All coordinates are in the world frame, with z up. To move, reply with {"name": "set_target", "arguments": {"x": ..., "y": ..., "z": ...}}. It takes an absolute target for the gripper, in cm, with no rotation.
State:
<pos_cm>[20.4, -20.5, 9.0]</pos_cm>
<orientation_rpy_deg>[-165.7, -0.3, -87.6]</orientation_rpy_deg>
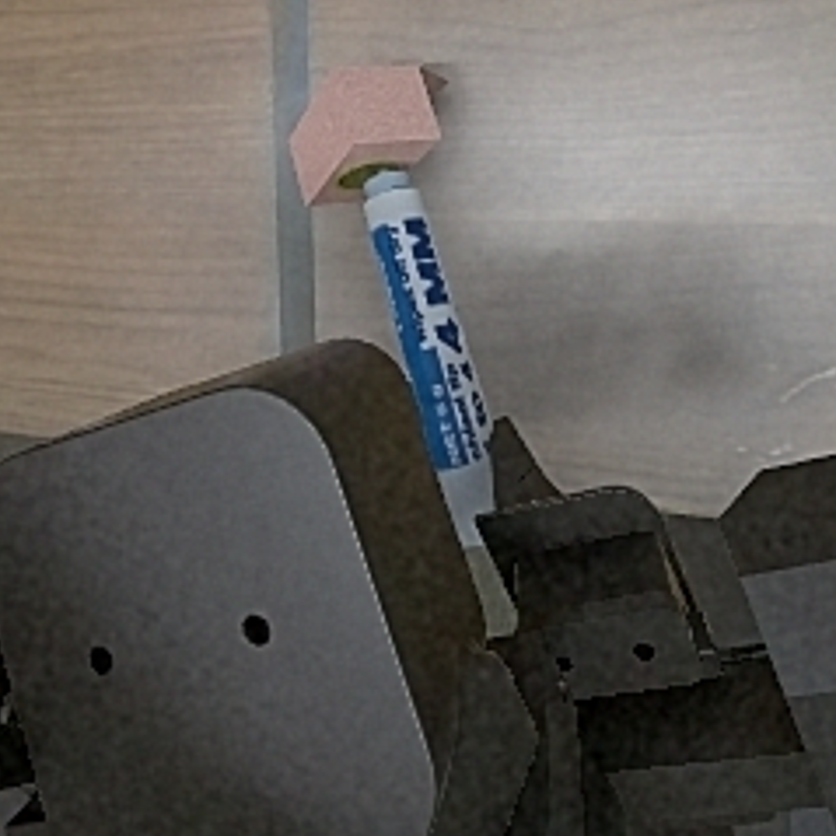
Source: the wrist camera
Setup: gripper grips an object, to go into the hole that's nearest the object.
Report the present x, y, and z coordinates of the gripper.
[20.4, -20.5, 9.0]
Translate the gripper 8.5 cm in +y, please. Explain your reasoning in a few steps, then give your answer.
Now at [20.4, -20.5, 9.0]
Move by [0.0, 8.5, 0.0]
x: 20.4 + 0.0 = 20.4
y: -20.5 + 8.5 = -12.0
z: 9.0 + 0.0 = 9.0
So: {"name": "set_target", "arguments": {"x": 20.4, "y": -12.0, "z": 9.0}}
